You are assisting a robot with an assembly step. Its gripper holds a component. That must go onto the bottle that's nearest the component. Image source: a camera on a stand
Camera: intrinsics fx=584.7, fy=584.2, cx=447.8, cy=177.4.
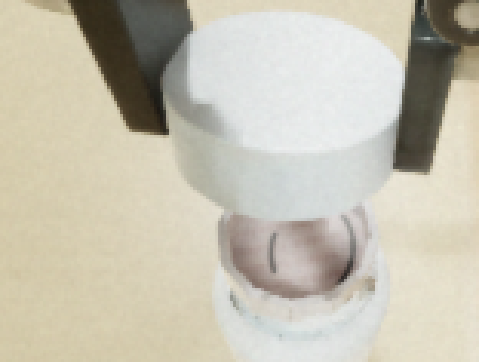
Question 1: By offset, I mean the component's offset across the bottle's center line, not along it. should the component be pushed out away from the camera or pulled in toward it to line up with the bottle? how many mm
pulled in toward the camera, 6.9 mm

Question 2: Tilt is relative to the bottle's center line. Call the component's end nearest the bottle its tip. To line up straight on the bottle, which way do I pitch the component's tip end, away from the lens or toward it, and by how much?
Away from the lens, 15°

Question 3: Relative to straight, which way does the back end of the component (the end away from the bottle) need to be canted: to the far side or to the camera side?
Camera side
